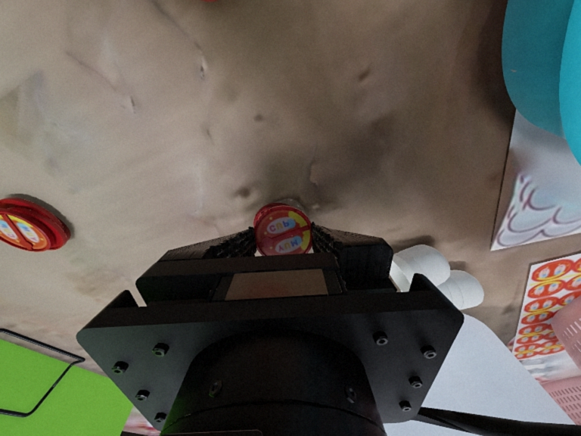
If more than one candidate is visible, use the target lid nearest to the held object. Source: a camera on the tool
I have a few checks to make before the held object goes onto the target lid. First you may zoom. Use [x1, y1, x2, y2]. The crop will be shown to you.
[230, 140, 360, 270]
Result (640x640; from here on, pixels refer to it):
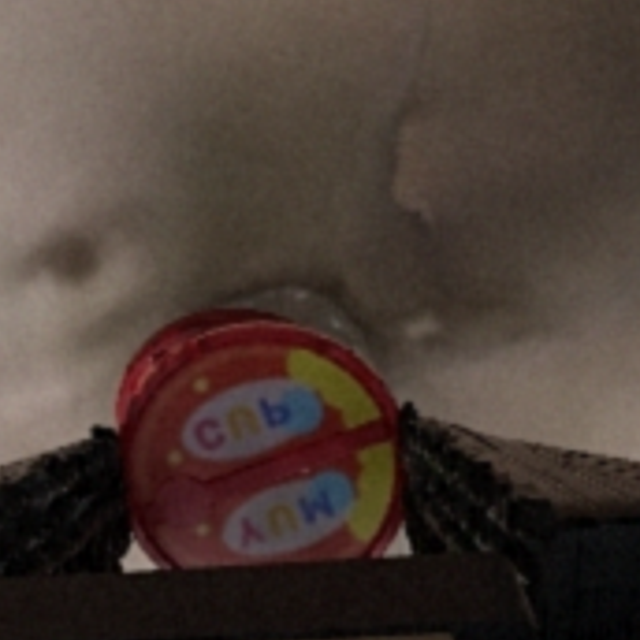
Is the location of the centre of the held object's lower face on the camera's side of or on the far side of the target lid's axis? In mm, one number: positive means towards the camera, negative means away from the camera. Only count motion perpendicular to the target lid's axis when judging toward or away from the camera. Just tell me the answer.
14.7
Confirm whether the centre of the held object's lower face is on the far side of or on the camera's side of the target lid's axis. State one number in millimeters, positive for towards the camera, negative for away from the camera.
14.7
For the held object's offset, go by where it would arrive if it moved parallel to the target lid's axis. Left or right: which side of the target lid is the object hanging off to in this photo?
right
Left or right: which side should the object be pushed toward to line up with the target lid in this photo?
left
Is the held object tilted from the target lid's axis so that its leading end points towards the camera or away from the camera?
away
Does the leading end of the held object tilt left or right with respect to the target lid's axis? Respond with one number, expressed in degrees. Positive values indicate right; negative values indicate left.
2
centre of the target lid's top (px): (235, 423)
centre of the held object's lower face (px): (264, 466)
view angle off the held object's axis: 18°
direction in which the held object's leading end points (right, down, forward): [0.00, -0.22, 0.98]
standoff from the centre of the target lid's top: 31.6 mm
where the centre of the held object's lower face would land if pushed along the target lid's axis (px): (268, 366)
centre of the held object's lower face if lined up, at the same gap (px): (226, 527)
